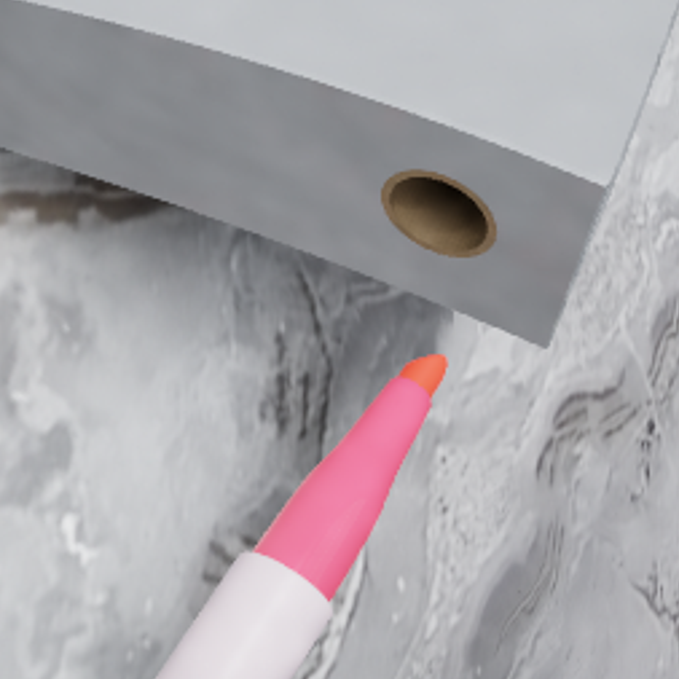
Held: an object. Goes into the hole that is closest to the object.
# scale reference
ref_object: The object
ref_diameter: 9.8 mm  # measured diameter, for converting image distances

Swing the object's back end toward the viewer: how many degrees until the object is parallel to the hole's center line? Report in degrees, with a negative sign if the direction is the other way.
0.9
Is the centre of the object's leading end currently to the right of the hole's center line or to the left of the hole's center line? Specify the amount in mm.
right, 5.7 mm
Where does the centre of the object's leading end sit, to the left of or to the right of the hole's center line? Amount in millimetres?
right, 5.7 mm
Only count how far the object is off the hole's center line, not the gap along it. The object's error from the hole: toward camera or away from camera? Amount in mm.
Away from camera, 3.2 mm.
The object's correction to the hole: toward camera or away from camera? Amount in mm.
Toward camera, 3.2 mm.
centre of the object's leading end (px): (433, 355)
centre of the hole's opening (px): (438, 215)
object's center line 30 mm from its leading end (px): (268, 609)
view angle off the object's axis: 60.0°
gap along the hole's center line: 13.1 mm
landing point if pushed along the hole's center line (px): (480, 257)
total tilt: 5.9°
